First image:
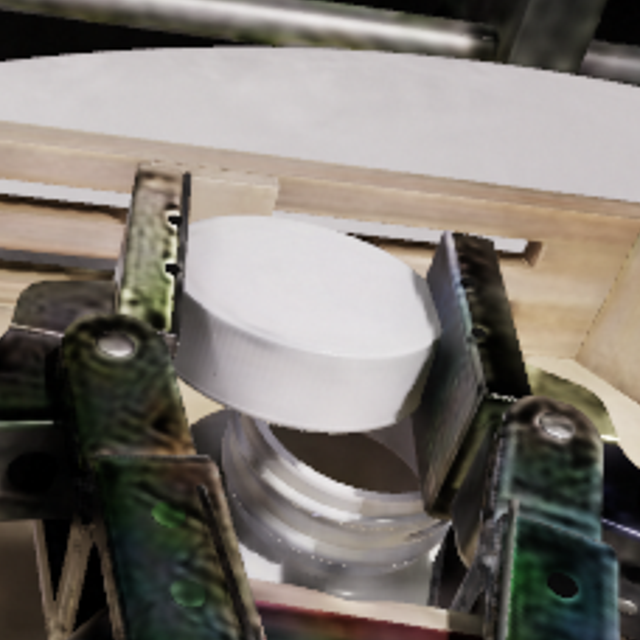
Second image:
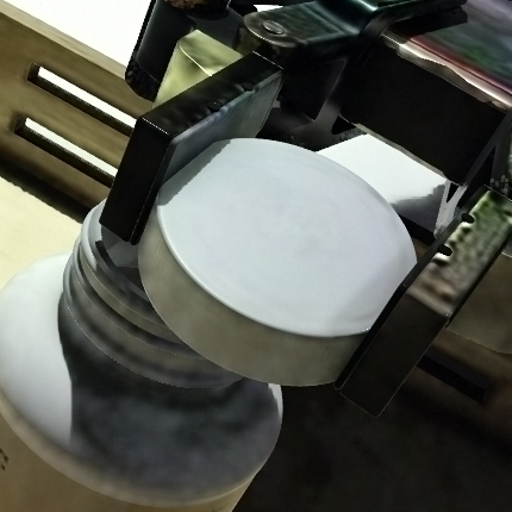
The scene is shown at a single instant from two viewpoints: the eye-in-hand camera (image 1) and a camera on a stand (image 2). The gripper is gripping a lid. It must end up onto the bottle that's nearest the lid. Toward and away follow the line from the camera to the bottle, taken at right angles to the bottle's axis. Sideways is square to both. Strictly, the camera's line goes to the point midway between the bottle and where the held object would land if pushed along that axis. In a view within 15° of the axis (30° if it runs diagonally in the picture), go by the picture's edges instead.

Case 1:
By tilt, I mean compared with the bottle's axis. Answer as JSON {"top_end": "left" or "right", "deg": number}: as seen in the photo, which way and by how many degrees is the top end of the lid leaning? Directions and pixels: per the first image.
{"top_end": "left", "deg": 3}
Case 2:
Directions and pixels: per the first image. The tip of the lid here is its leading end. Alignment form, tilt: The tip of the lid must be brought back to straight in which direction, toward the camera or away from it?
The tip must be brought back 11° away from the camera.
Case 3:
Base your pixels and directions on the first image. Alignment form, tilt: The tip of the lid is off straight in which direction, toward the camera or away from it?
The tip is off straight by 11° toward the camera.
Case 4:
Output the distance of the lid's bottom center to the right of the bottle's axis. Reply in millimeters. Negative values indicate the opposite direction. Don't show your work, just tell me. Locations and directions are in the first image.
-13.1
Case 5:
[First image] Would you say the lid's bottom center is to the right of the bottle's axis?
No
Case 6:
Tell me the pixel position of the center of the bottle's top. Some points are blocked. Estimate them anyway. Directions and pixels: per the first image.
[364, 410]
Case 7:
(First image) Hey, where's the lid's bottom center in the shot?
[287, 352]
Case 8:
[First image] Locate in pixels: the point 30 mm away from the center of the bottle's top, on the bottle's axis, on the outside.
[430, 244]
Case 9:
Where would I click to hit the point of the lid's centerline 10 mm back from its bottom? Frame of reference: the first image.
[304, 290]
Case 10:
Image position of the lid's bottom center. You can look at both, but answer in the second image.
[263, 278]
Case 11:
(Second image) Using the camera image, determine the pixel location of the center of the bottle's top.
[189, 253]
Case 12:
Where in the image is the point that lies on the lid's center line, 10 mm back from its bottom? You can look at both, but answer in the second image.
[284, 235]
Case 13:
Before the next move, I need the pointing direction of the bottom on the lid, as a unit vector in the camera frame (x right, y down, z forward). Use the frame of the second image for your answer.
[-0.17, 0.69, 0.70]
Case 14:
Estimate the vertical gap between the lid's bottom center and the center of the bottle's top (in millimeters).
5.9 mm
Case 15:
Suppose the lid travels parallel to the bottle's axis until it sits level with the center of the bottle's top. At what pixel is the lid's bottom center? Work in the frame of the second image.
[247, 305]
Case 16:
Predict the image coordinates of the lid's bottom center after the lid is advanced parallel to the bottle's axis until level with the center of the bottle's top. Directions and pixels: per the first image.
[277, 383]
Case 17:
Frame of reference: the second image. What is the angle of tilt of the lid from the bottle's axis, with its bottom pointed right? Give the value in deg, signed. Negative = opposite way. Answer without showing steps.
+3
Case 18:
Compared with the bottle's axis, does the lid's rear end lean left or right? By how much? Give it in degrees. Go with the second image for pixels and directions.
Left, 3 degrees
